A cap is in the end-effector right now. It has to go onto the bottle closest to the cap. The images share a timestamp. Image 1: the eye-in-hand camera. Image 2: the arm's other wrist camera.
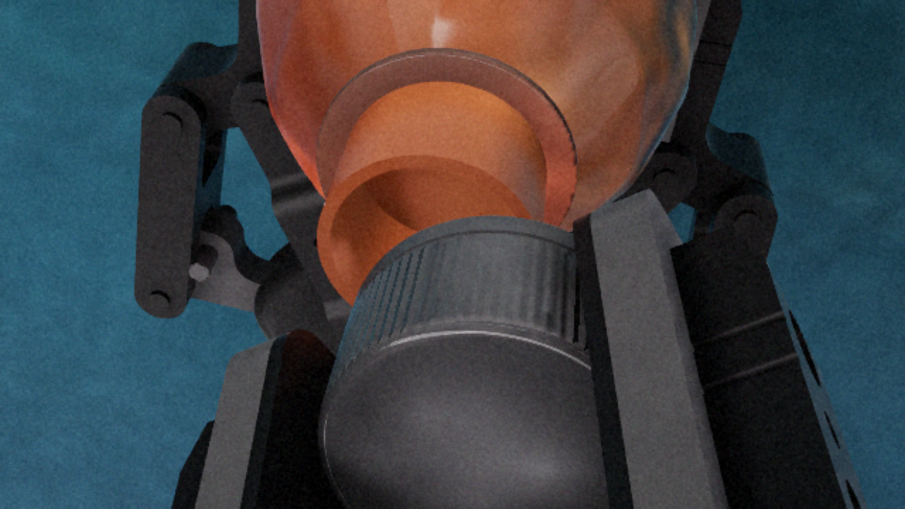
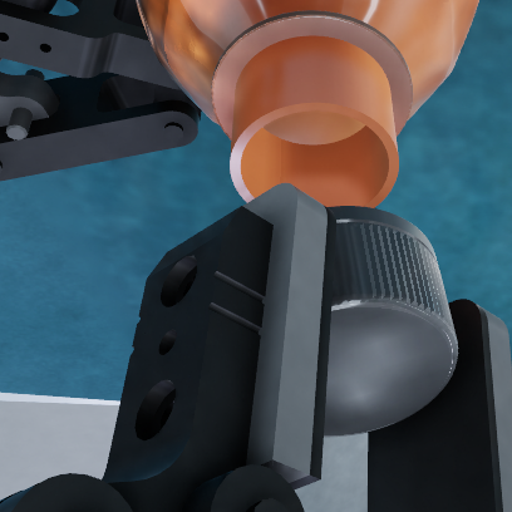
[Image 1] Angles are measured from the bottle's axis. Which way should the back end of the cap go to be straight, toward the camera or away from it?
Away from the camera, by 5°.

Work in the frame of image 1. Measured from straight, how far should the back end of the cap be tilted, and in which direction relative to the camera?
5°, away from the camera
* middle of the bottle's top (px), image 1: (428,252)
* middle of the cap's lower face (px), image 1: (499,345)
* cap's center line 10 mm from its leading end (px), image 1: (491,410)
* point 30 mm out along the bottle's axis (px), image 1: (385,452)
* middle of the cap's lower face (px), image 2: (335,280)
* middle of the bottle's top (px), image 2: (315,168)
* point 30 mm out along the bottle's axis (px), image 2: (320,328)
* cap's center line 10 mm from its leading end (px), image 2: (343,334)
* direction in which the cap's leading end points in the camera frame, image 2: [-0.20, -0.66, 0.72]
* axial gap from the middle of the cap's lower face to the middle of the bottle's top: 14.6 mm
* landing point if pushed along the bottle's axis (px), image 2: (332,208)
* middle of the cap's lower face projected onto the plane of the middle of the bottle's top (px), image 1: (508,257)

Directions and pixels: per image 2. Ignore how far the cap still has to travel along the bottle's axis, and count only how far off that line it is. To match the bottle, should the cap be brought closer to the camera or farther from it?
Closer

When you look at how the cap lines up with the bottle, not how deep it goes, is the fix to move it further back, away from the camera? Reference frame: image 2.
No
